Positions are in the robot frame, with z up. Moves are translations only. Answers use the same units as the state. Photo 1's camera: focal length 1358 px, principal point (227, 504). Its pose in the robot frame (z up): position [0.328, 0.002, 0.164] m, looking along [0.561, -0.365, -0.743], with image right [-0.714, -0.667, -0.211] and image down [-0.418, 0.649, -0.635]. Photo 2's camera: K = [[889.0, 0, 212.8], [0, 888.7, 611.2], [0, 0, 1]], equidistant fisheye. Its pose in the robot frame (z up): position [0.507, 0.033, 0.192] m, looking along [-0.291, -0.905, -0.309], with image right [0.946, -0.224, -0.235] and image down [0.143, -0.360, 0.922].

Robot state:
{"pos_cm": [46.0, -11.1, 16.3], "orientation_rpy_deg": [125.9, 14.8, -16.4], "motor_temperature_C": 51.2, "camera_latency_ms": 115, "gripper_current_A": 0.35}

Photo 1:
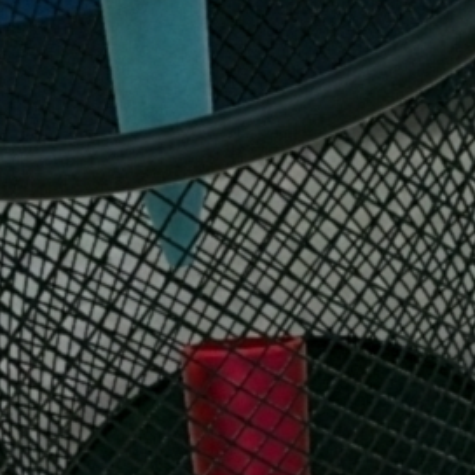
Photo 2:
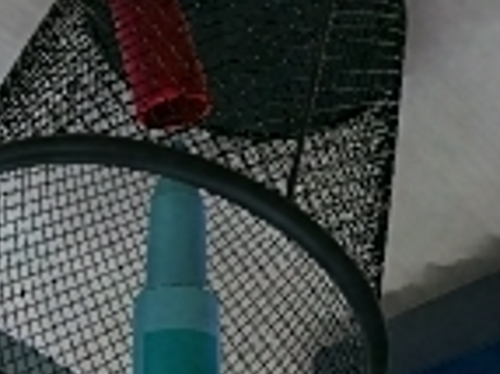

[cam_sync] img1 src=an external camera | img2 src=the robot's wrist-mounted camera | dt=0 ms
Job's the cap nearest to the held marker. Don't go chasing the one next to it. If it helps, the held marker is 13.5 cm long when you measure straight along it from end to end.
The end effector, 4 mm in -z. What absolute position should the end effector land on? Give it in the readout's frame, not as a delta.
[46.0, -11.1, 15.9]
